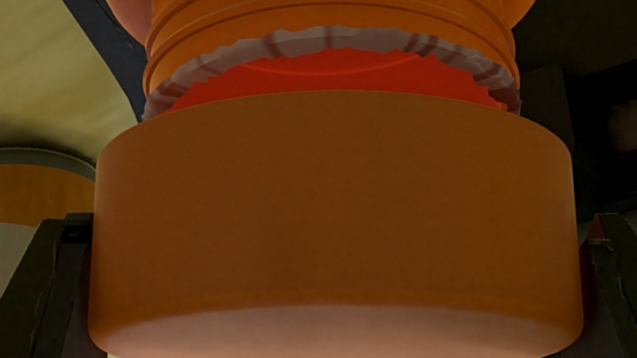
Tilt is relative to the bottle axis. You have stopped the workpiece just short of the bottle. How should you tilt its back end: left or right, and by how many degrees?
Right, 2°

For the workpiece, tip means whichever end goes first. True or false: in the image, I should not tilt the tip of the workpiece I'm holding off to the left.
False

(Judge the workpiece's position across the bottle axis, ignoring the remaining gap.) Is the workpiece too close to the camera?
No.

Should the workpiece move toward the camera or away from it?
toward

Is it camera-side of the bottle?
No.

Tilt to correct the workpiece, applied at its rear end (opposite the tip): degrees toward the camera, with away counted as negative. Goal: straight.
6°

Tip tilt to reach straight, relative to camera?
6° away from the camera.

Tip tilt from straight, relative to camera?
6° toward the camera.
